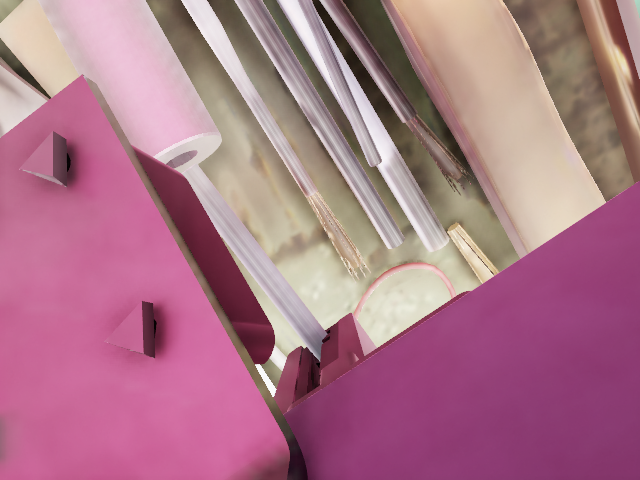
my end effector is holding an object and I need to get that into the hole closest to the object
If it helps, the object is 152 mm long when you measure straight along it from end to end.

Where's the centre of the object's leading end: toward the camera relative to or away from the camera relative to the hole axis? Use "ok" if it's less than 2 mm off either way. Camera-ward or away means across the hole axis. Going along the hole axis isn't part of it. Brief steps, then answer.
Leading end at (186, 170), hole at (180, 160)
Gap along the axis ≈ 2.5 mm
Pushed straight in, it lands at (179, 159)
Its miss has a component of 1.4 px toward the camera
Scale that way ≈ 1.45 px/mm
Offset = 1.4 / 1.45 = 1.0 mm
=> ok

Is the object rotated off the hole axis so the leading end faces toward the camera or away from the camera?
Toward

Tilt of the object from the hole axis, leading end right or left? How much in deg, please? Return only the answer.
Left, 9°
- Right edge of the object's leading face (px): (196, 162)
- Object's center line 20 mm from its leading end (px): (250, 252)
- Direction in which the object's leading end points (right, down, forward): [-0.58, -0.78, -0.26]
